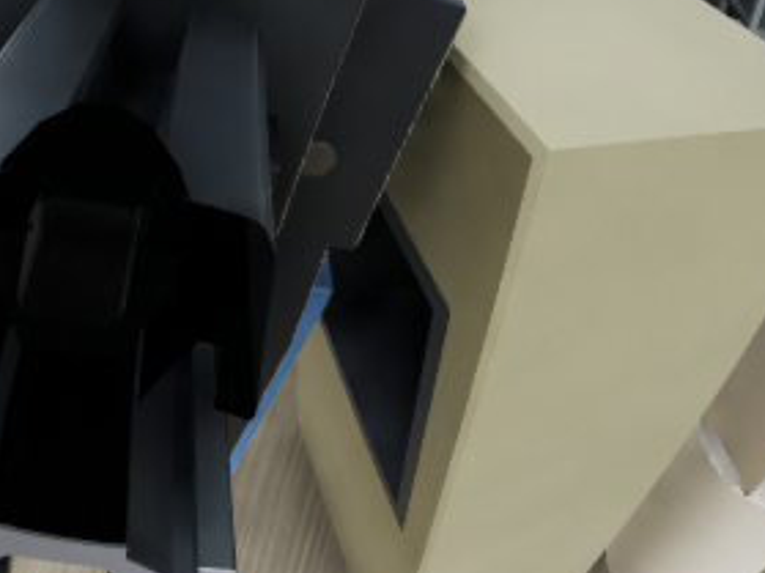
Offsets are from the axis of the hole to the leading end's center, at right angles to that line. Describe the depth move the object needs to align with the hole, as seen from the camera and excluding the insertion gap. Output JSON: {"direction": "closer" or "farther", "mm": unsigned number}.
{"direction": "closer", "mm": 2.3}
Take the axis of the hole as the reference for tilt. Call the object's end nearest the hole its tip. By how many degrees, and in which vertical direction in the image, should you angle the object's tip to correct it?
22.5° up
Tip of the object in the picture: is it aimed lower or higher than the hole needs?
lower
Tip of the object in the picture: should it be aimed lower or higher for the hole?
higher
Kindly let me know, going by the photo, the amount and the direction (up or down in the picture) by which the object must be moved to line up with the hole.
Down, 2.8 mm
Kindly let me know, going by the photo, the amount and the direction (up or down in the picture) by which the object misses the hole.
Up, 2.8 mm
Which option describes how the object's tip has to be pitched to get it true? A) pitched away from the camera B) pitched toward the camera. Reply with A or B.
B
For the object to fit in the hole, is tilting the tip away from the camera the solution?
No
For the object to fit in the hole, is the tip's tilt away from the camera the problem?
Yes
